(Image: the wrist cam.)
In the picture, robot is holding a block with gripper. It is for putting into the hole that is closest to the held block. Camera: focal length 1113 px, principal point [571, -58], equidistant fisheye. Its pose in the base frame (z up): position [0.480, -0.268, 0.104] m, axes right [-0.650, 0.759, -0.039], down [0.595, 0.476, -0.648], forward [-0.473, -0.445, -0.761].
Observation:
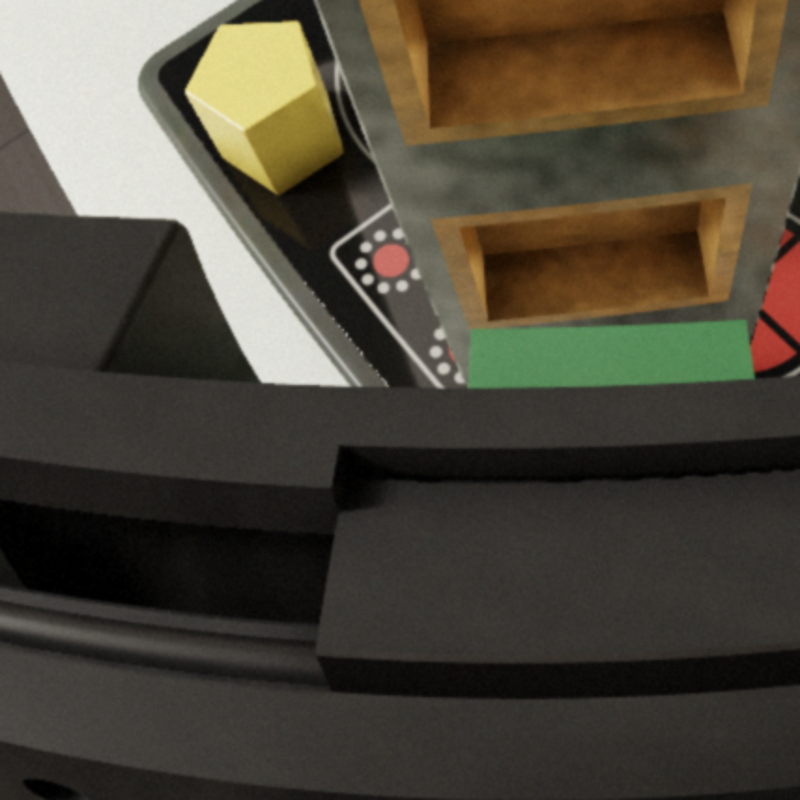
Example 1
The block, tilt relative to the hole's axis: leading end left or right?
Right
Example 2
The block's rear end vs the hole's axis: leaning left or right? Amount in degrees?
Left, 4°
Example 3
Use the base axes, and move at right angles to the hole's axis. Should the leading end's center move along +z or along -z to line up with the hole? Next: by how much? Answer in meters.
-z, 0.003 m
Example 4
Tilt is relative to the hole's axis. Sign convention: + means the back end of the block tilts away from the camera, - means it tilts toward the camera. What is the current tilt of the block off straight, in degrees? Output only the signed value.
-14
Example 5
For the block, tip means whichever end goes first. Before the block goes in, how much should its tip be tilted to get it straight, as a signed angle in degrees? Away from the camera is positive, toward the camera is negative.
-14°
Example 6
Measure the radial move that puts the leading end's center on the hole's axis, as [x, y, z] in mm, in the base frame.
[-0.4, 0.4, -3.4]
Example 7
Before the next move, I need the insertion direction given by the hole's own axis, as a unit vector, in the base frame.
[-0.69, -0.72, 0.00]
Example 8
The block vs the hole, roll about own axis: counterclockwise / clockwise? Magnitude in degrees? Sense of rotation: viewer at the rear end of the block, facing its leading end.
Clockwise, 2°
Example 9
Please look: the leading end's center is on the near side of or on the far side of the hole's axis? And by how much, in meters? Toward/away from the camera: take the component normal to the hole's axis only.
Near side, 0.003 m
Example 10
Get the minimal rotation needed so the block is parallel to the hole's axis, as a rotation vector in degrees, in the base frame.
[-10, 9, 4]
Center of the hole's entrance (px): [596, 266]
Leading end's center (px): [608, 394]
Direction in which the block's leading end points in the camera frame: [-0.02, -0.59, 0.81]
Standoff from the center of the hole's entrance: 0.023 m
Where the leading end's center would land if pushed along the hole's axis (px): [592, 258]
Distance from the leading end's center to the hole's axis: 0.003 m
